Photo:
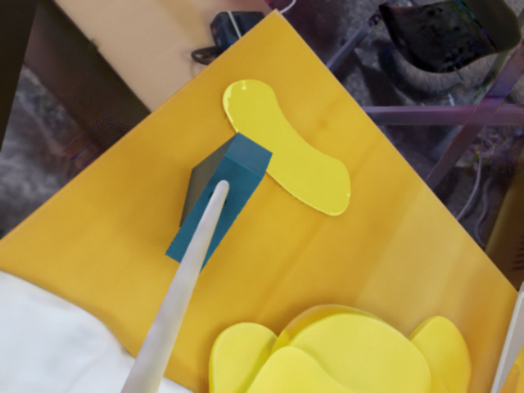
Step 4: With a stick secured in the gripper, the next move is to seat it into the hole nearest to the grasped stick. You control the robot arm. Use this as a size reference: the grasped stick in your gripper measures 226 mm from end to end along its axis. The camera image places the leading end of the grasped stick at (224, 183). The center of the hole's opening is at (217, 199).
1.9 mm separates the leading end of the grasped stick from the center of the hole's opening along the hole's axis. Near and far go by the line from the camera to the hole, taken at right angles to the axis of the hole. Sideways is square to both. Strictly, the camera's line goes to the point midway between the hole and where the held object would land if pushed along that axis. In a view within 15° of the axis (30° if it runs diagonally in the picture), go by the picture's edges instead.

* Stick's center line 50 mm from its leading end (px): (196, 250)
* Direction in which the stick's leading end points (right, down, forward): [0.10, -0.44, 0.89]
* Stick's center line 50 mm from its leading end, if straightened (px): (188, 249)
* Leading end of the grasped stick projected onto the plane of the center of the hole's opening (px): (225, 181)
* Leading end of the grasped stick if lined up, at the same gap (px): (216, 201)
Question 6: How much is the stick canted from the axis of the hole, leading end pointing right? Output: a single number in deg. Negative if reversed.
-3
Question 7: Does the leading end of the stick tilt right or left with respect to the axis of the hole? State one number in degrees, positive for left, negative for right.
+3
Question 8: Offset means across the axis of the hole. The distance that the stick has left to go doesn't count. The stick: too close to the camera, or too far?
Too close
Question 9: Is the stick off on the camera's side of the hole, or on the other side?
the camera's side
